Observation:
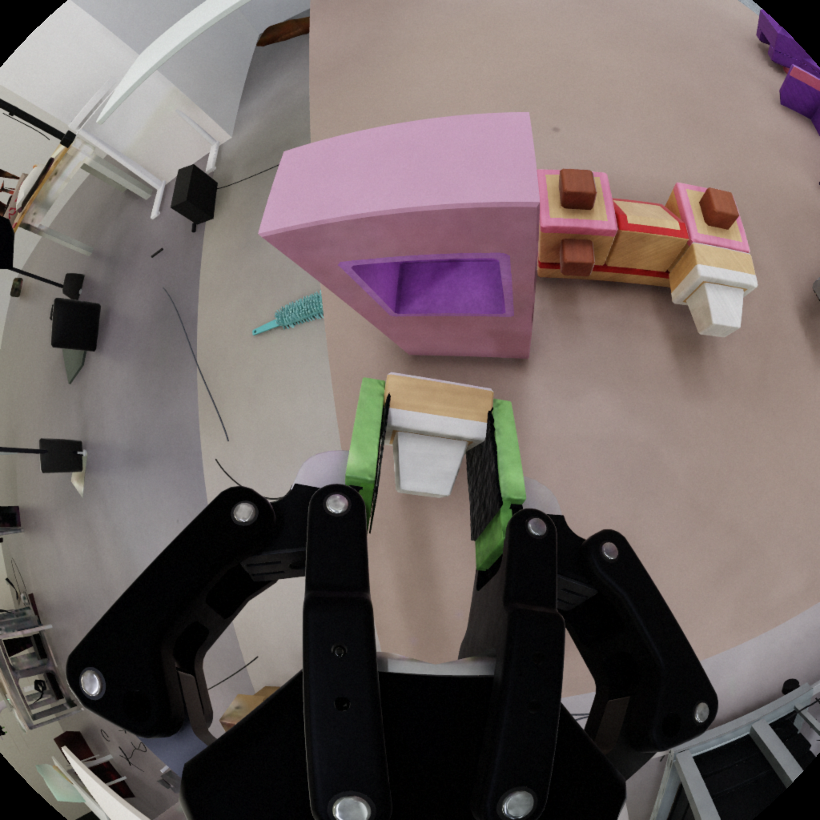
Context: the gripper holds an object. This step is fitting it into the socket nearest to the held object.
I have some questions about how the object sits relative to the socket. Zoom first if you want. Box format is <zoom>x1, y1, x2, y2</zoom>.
<zoom>210, 140, 600, 530</zoom>
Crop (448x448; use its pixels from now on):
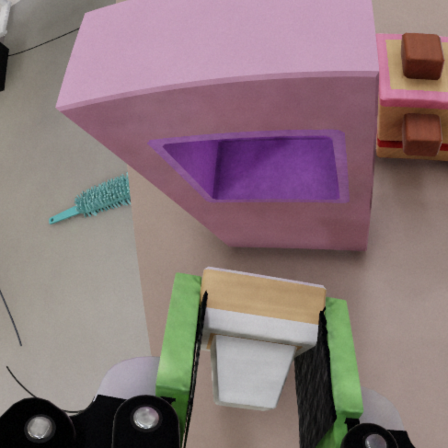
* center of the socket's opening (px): (260, 173)
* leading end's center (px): (257, 293)
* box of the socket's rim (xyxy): [159, 135, 340, 199]
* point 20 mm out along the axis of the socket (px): (254, 251)
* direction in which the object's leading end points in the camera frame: [0.13, -0.95, 0.27]
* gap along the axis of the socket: 27.2 mm
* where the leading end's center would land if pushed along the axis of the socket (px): (264, 202)
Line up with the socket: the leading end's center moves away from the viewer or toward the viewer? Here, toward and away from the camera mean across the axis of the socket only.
toward
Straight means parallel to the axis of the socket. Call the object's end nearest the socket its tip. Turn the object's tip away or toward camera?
toward
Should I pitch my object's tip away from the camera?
No.
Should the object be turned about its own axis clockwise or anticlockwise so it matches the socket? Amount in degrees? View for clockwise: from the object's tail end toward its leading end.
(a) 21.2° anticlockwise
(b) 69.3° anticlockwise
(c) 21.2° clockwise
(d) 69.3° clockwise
a
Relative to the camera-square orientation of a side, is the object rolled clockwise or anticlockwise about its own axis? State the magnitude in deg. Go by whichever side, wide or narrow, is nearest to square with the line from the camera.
clockwise, 7.2°
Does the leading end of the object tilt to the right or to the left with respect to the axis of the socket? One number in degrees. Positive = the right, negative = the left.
2.2
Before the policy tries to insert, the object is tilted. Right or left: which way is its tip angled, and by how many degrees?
Right, 2.2 degrees
